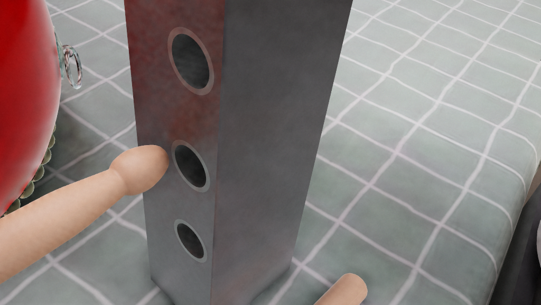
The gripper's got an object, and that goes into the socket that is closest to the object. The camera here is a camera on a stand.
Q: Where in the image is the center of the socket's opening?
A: (190, 166)
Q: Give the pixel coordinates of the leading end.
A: (164, 154)
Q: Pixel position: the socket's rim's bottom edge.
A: (202, 187)
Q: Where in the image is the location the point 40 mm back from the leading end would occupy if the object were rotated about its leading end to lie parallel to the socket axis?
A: (52, 216)
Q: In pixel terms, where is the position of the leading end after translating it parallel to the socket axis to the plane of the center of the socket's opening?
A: (171, 150)
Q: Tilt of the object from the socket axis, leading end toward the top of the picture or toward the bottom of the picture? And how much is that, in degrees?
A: Up, 1°
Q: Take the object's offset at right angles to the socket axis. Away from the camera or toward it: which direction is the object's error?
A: Away from the camera.
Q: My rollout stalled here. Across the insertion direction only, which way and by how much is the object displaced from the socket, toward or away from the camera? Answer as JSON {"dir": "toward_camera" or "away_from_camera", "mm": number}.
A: {"dir": "away_from_camera", "mm": 5.6}
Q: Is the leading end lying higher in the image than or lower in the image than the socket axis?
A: Higher
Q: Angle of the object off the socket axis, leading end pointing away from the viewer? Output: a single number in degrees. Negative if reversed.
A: 0
